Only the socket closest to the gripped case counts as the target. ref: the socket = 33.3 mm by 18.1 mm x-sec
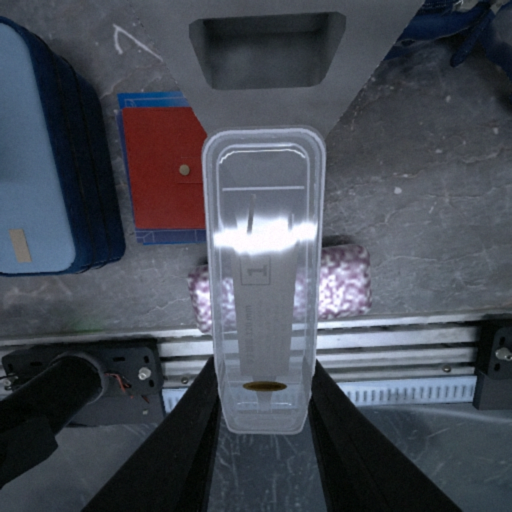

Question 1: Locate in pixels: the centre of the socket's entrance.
(265, 59)

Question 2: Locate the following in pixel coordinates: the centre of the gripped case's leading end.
(262, 132)

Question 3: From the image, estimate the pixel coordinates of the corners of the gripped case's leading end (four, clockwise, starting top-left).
(204, 124), (322, 120), (305, 138), (219, 140)

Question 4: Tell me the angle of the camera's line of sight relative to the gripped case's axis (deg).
77°

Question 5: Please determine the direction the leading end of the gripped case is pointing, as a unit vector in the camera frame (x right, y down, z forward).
[-0.02, -0.92, -0.39]

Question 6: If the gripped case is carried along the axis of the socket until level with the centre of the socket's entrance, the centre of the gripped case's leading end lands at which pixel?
(262, 59)

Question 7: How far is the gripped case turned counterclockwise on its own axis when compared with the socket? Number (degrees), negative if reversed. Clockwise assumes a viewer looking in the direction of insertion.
0

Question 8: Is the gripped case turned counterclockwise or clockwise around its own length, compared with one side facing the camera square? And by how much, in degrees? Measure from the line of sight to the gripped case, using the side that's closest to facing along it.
clockwise, 1°

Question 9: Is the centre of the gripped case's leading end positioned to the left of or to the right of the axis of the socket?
left

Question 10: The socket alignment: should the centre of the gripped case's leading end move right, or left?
right

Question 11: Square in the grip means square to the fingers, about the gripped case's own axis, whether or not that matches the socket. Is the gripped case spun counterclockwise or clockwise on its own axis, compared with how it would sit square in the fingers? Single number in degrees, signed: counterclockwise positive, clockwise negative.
1

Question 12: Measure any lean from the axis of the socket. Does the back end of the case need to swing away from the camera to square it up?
No
